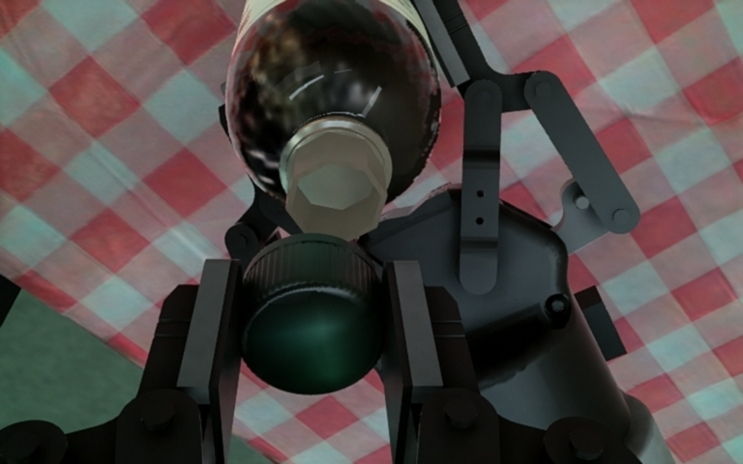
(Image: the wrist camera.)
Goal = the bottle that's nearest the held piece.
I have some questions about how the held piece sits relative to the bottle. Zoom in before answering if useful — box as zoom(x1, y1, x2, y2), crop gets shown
zoom(190, 140, 460, 410)
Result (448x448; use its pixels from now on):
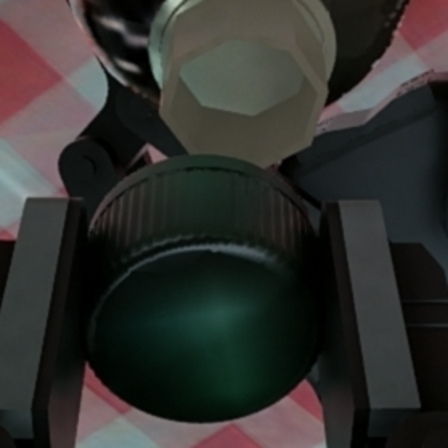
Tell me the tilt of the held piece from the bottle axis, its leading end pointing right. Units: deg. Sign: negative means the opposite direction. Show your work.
Leading end at [203, 251]
10 mm back along its center line: [202, 298]
If it were straight, that would be at [201, 302]
The difference has a component of 1.1 px right
At about 8.19 px/mm, that's 1.1 / 8.19 = 0.1 mm
Its tail end leans asin(0.1 / 10) = 1° that way, so its leading end points left
Final answer: -1
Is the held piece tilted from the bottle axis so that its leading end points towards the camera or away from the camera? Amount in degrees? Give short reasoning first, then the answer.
Leading end at [203, 251]
10 mm back along its center line: [202, 298]
If it were straight, that would be at [201, 302]
The difference has a component of 3.6 px towards the camera
At about 6.21 px/mm, that's 3.6 / 6.21 = 0.6 mm
Its tail end leans asin(0.6 / 10) = 3° that way, so its leading end points away from the camera
Final answer: away, 3°
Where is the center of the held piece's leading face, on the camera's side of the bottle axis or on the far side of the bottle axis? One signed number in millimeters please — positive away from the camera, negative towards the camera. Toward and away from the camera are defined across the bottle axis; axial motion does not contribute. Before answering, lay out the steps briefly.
Leading end at [203, 251], bottle at [243, 103]
Gap along the axis ≈ 26.5 mm
Pushed straight on, it lands at [206, 137]
Its miss has a component of 34.5 px away from the camera
Scale that way ≈ 5.79 px/mm
Offset = 34.5 / 5.79 = 6.0 mm
Final answer: 6.0
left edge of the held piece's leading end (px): [86, 251]
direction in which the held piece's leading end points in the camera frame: [-0.06, -0.51, 0.86]
